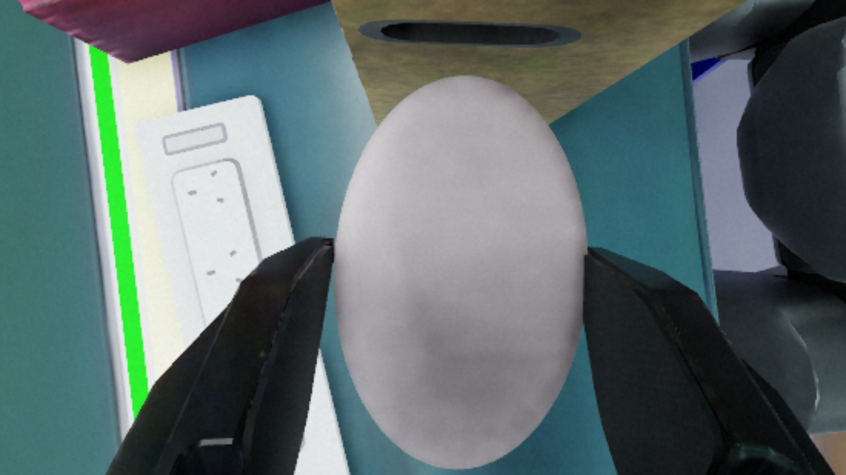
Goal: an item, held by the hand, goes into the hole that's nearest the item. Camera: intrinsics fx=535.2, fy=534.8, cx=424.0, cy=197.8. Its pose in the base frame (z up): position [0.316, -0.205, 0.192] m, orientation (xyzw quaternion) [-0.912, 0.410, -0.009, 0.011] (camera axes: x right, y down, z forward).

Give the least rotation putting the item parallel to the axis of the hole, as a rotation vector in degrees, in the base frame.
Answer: [4, -5, 1]
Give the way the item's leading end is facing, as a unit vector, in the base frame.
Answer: [0.78, 0.62, -0.11]
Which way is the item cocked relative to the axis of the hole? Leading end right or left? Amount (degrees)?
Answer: 1° right
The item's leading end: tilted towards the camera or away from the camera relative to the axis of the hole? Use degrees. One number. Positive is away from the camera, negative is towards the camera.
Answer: +7
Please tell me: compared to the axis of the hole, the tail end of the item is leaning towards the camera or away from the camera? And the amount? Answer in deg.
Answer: 7° towards
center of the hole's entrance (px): [469, 34]
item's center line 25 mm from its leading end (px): [464, 195]
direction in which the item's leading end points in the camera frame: [0.05, -0.99, 0.14]
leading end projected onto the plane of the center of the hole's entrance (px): [470, 34]
